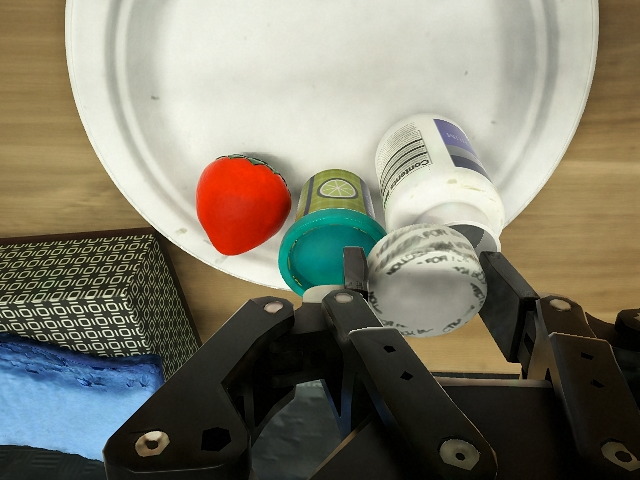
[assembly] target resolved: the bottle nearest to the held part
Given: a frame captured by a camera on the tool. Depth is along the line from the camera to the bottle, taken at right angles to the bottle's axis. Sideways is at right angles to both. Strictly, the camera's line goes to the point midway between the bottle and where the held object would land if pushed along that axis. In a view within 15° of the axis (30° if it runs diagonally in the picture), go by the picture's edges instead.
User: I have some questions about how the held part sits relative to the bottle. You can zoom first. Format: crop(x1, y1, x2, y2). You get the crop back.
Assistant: crop(290, 110, 580, 400)
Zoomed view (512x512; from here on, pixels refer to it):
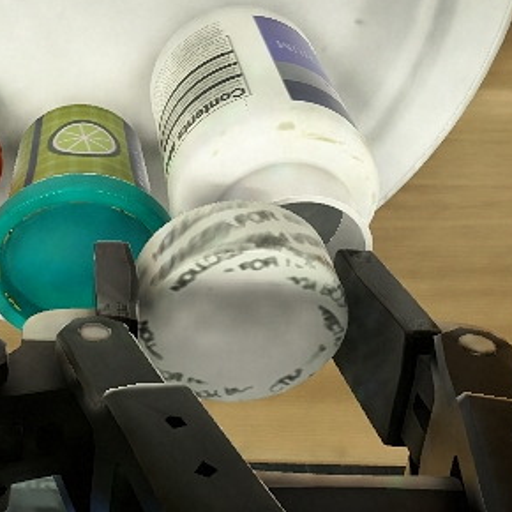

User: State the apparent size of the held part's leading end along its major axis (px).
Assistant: 194 px

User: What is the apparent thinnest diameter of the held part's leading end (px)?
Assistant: 146 px

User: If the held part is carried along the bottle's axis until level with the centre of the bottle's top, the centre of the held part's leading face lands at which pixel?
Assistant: (226, 266)

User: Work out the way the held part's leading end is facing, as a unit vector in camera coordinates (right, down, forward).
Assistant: [0.03, -0.59, 0.81]

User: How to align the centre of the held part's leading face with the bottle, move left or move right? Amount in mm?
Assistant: right, 13.1 mm

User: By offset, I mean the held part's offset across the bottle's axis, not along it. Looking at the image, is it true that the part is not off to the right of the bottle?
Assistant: Yes

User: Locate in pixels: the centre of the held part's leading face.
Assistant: (228, 275)

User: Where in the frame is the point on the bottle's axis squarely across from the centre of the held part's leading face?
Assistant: (296, 268)

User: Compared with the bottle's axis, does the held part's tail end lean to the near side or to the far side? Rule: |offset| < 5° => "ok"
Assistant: ok

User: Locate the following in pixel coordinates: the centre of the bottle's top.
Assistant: (293, 260)

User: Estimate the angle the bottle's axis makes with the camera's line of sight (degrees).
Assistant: 40.8°

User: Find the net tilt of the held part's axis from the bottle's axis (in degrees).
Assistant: 0.8°
